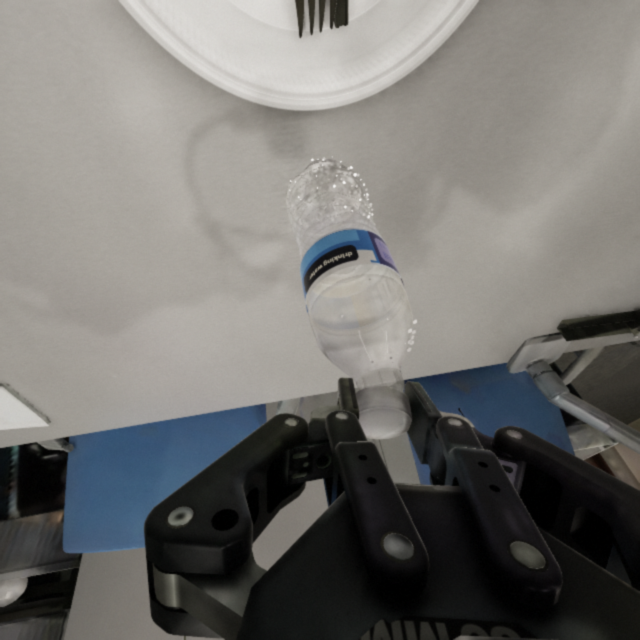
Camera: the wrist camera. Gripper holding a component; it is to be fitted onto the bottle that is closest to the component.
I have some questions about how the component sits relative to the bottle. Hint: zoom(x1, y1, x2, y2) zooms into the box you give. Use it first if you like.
zoom(320, 340, 430, 450)
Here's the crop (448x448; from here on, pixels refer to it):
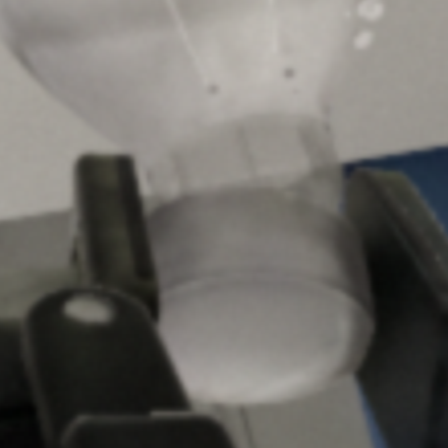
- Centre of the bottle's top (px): (258, 223)
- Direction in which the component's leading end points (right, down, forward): [0.04, -0.68, 0.73]
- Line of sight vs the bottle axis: 68°
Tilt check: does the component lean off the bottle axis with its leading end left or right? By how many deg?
8° right
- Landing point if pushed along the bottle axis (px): (226, 215)
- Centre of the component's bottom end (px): (237, 255)
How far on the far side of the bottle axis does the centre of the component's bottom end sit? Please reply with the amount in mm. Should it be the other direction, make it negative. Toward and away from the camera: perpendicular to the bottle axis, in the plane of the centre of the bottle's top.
-5.1
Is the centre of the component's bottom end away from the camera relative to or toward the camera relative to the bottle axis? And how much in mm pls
5.1 mm toward
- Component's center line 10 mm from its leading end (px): (245, 330)
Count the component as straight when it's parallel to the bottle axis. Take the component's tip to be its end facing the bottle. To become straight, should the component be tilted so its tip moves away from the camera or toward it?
It should be tilted so its tip moves toward the camera.
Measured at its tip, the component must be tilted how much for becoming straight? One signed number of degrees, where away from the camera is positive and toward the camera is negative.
-12°
